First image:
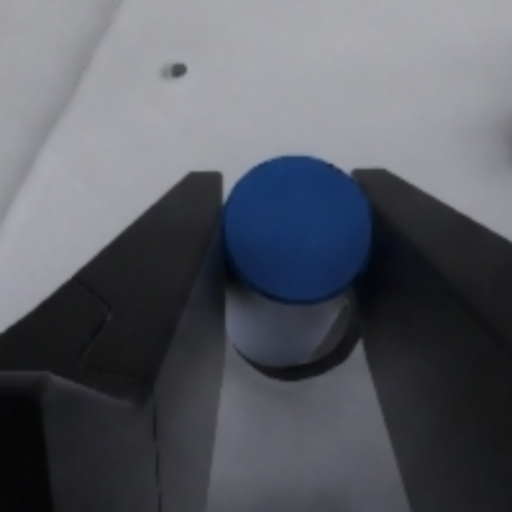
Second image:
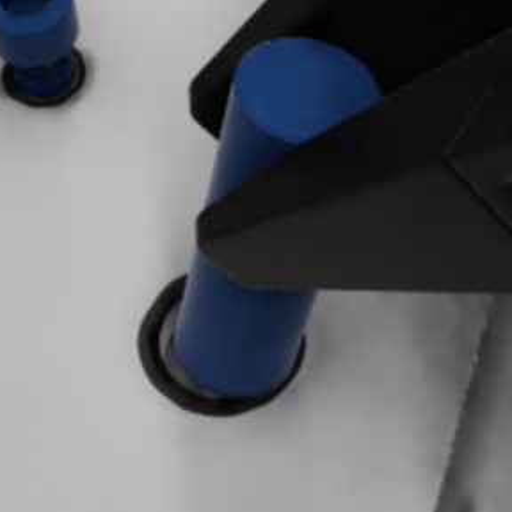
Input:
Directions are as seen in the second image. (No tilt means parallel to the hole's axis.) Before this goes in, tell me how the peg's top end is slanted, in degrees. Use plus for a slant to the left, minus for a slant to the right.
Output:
-11°
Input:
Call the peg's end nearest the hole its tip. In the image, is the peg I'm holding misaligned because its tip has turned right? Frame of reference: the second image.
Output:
No
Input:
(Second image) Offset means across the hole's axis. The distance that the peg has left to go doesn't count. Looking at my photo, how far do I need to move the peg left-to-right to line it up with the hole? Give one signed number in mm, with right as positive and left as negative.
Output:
-1.3 mm
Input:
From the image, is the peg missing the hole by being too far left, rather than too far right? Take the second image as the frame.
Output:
No
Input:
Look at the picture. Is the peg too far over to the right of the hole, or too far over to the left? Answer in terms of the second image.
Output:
right
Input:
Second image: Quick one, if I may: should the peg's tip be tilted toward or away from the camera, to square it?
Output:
Away
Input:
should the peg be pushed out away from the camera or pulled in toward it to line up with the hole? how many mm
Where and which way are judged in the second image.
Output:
pushed out away from the camera, 2.7 mm
